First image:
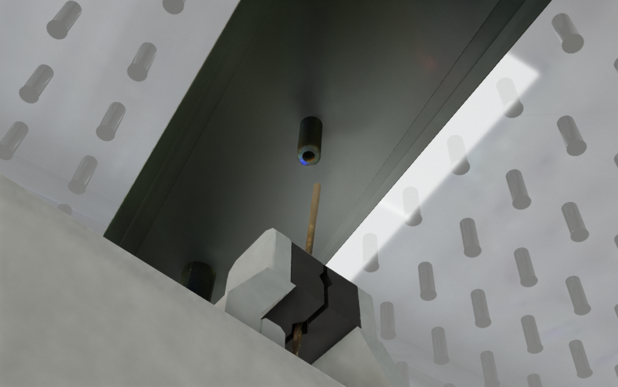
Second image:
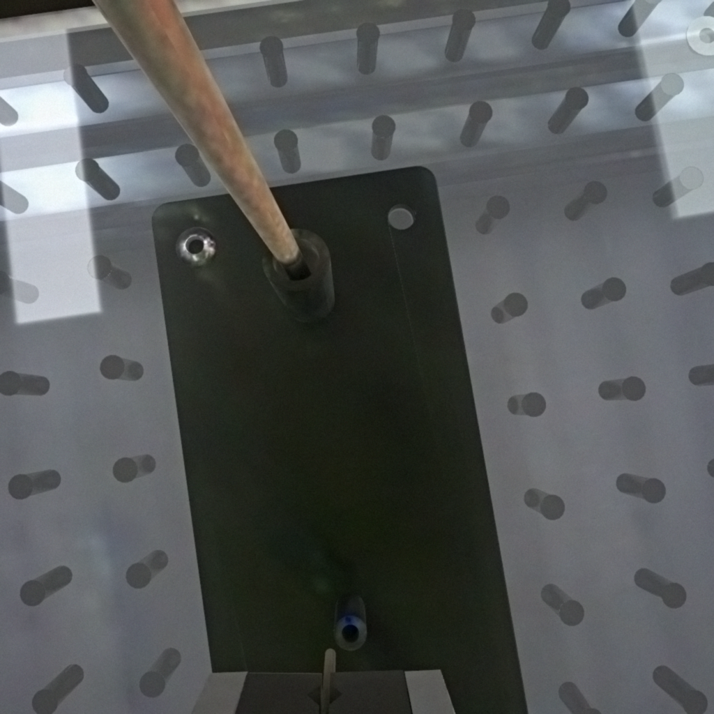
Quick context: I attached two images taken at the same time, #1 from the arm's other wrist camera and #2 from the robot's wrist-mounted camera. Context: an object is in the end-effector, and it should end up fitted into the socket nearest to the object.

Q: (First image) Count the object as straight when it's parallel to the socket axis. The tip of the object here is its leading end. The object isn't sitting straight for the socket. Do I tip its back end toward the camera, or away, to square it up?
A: Toward

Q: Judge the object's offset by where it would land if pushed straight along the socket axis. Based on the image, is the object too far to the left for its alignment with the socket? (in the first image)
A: No

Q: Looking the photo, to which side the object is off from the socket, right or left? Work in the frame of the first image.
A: Right

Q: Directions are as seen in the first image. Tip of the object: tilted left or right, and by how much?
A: Right by 2.3°

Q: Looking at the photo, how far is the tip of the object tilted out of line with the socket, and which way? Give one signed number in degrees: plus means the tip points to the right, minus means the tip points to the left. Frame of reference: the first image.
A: 2.3°

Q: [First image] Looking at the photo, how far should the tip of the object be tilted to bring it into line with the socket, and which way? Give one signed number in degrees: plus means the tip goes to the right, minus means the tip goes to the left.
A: -2.3°

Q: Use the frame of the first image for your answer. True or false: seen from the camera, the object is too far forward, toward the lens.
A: False
